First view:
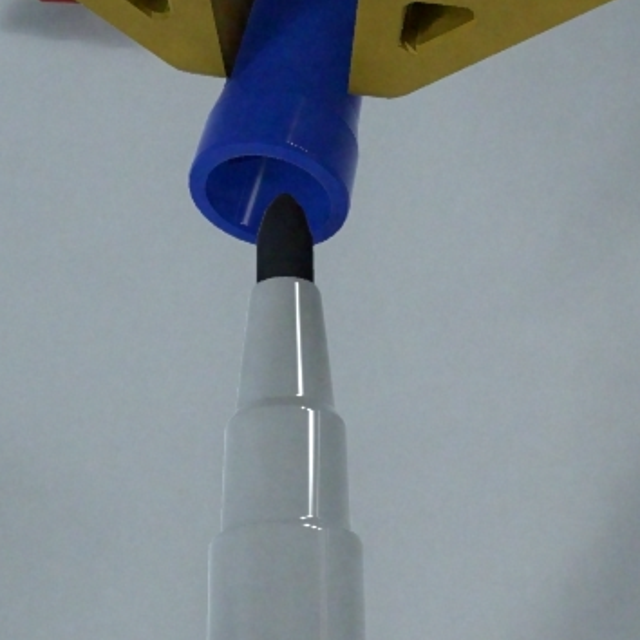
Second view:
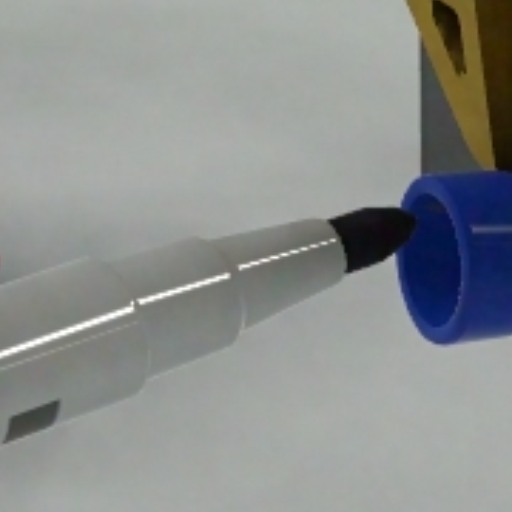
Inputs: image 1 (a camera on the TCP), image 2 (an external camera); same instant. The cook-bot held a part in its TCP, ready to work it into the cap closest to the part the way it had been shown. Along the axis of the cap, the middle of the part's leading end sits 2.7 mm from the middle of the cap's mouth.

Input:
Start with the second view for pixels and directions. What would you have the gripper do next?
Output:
Swing the part's rear end 11.6° up in the image and 7.8° farther from the camera, pivoting on its leading end. Shift the part 3.3 mm down in the image and 3.4 mm farther from the camera. Then guide it straight in.
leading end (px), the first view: (284, 195)
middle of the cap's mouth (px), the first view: (267, 199)
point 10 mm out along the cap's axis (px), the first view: (243, 296)
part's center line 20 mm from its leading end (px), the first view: (285, 427)
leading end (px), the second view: (413, 220)
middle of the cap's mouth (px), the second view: (430, 260)
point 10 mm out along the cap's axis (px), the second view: (317, 272)
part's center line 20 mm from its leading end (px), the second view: (206, 293)
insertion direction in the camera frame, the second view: [0.90, -0.09, 0.43]
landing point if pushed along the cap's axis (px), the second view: (444, 217)
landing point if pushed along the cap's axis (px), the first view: (290, 169)
